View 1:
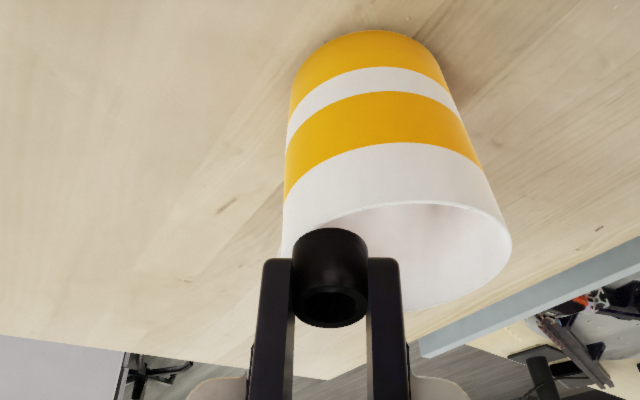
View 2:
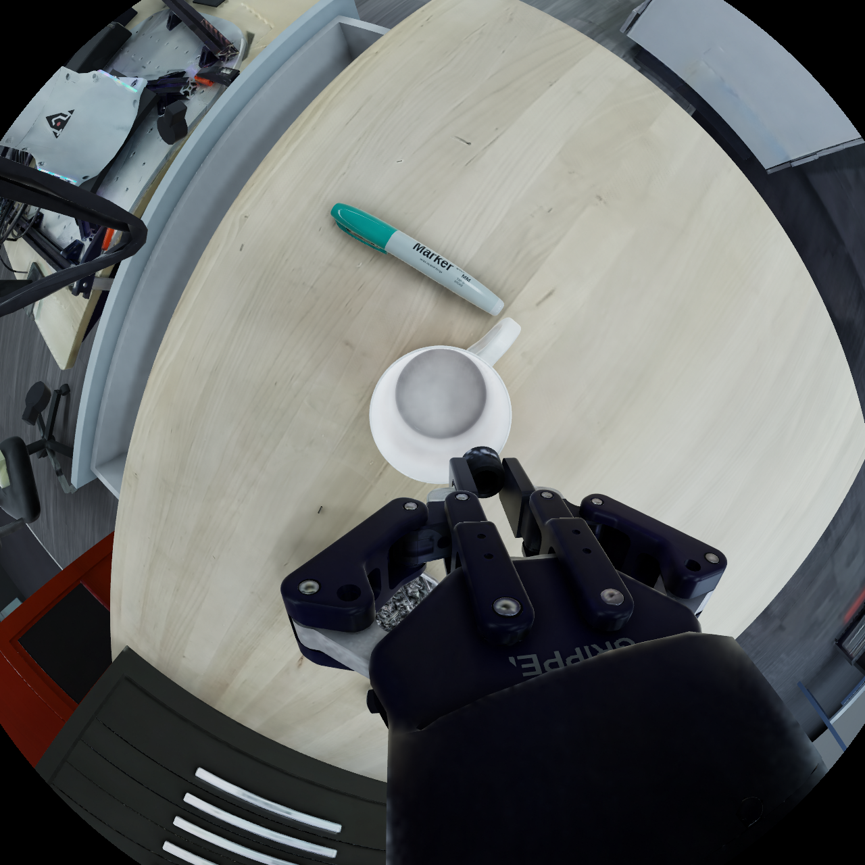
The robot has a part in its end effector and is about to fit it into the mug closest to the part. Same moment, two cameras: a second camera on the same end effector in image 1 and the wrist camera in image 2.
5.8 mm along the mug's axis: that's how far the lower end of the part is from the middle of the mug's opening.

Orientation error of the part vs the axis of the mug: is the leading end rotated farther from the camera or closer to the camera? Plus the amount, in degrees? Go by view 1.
farther, 10°

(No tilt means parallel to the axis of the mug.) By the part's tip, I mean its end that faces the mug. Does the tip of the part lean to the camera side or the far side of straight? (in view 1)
It leans to the far side, by 10°.

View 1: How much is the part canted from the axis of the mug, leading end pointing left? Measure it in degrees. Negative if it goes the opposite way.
-2

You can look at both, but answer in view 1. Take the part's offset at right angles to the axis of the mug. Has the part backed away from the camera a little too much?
No

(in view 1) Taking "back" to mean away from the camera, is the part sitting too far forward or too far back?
too far forward
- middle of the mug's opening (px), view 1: x=393, y=269
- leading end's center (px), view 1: x=330, y=253
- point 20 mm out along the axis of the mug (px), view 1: x=404, y=330
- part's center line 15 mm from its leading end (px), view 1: x=330, y=300
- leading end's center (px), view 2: x=480, y=463
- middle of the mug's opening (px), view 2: x=440, y=418
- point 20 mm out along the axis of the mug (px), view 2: x=440, y=428
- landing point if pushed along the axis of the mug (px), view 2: x=479, y=459
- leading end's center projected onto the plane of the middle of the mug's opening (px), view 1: x=328, y=235

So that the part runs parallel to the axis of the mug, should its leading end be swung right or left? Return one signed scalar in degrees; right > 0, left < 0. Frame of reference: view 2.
2

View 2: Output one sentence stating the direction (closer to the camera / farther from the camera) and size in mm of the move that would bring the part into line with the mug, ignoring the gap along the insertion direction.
Move it 25 mm closer to the camera.

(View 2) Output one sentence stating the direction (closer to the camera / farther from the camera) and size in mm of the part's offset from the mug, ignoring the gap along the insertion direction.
The part is 25 mm farther from the camera.
